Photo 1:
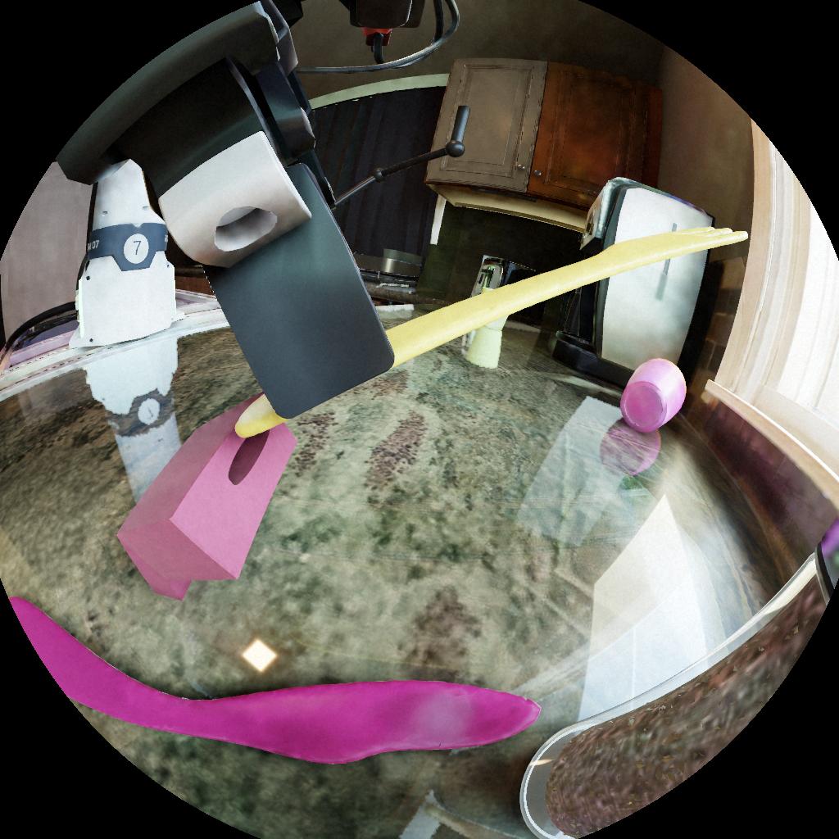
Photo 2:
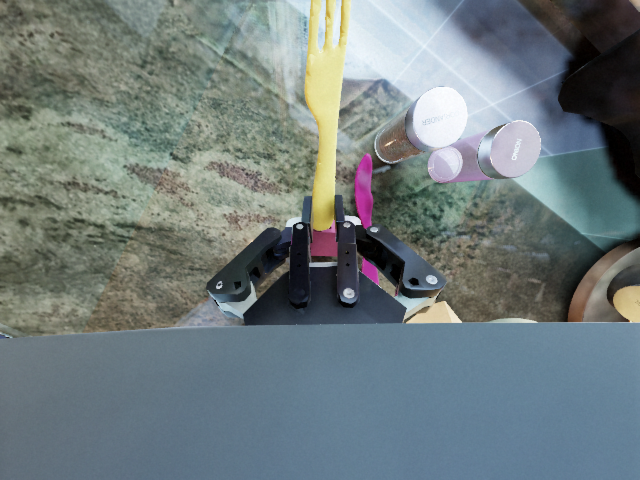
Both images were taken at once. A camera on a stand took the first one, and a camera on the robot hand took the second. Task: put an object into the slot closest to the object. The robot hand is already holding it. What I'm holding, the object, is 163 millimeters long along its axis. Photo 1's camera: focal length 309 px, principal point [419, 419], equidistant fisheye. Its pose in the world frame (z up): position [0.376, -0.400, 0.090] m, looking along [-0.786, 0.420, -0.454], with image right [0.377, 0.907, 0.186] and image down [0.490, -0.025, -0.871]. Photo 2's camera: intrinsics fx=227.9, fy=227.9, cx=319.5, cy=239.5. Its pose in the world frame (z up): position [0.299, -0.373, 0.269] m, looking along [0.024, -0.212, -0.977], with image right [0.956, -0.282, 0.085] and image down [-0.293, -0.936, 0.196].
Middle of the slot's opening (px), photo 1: [250, 450]
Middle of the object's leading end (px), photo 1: [240, 423]
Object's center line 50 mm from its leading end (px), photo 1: [432, 326]
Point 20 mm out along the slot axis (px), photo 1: [311, 425]
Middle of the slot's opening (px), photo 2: [320, 227]
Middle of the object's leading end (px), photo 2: [321, 230]
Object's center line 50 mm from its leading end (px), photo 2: [322, 184]
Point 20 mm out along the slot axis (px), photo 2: [323, 211]
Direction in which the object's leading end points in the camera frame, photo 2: [-0.02, 0.71, 0.71]
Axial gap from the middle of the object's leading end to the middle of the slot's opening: 3 mm
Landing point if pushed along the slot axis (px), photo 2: [320, 232]
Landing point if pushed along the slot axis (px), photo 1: [233, 426]

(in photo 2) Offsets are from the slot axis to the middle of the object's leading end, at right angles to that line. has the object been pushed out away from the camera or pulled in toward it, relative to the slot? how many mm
pulled in toward the camera, 7 mm

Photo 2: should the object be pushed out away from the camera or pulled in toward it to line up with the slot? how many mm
pushed out away from the camera, 7 mm

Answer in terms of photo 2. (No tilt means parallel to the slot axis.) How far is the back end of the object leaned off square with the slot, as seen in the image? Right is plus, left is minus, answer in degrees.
-7.1°

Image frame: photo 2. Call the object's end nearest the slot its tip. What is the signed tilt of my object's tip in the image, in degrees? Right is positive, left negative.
7.1°

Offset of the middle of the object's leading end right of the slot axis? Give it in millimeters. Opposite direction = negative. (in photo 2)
2

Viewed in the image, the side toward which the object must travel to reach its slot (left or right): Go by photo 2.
Left

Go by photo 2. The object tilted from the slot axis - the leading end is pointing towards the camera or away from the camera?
Away

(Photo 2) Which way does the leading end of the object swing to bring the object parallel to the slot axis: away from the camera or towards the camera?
Towards
